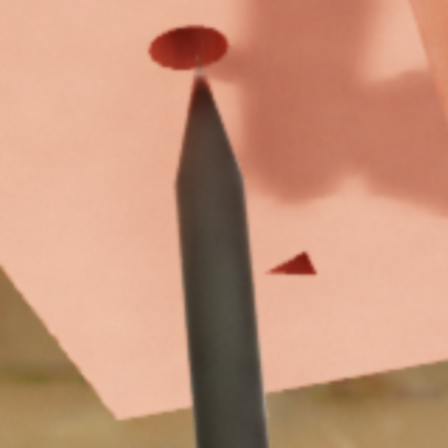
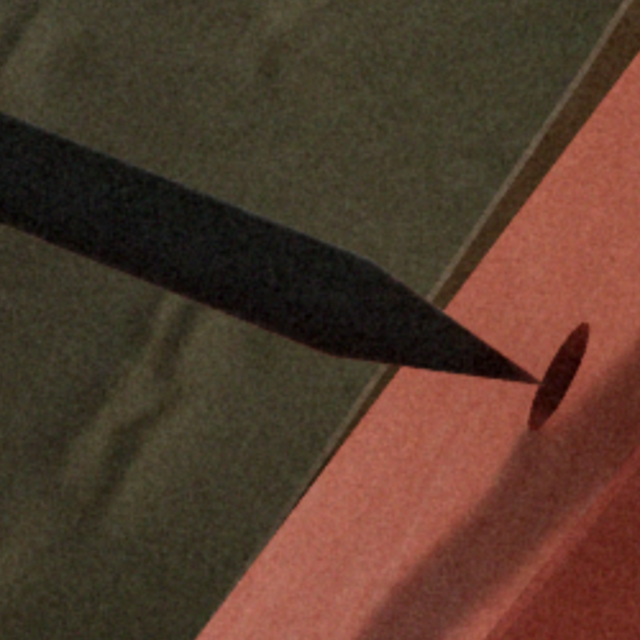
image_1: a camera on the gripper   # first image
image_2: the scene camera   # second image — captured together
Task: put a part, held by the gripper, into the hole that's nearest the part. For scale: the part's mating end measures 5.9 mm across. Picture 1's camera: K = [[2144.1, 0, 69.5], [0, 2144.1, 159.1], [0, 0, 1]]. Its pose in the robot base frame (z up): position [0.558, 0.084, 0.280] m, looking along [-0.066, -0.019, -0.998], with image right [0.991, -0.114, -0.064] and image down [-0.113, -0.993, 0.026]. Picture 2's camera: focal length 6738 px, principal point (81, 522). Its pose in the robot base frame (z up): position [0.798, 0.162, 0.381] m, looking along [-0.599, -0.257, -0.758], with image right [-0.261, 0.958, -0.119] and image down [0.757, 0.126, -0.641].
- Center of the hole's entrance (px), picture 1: (188, 48)
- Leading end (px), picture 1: (197, 53)
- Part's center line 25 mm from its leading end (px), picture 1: (223, 331)
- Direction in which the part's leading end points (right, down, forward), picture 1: [-0.07, -0.93, 0.35]
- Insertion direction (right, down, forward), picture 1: [-0.06, -0.86, 0.51]
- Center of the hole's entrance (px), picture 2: (558, 376)
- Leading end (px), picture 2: (547, 386)
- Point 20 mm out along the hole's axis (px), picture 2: (248, 216)
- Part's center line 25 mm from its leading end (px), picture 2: (135, 222)
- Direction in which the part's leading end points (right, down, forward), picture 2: [0.93, 0.37, 0.03]
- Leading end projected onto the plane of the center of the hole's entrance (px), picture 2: (553, 389)
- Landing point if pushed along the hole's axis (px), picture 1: (197, 49)
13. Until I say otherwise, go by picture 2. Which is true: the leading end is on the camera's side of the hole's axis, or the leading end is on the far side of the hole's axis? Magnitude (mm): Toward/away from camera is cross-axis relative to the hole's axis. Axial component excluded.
Camera's side, 0.2 mm
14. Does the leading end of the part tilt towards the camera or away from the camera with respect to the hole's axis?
Towards
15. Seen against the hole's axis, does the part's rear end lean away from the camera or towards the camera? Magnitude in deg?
Away, 8°
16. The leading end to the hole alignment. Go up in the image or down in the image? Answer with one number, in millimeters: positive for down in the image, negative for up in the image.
-0.8
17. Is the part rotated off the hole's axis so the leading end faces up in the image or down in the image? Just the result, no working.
Up
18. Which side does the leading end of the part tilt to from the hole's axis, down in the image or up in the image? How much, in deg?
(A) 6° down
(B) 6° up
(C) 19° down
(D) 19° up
B
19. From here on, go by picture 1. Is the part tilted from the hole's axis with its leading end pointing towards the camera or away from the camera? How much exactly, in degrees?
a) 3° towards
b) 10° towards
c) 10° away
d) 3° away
b
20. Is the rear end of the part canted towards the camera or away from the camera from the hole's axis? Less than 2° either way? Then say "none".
Away
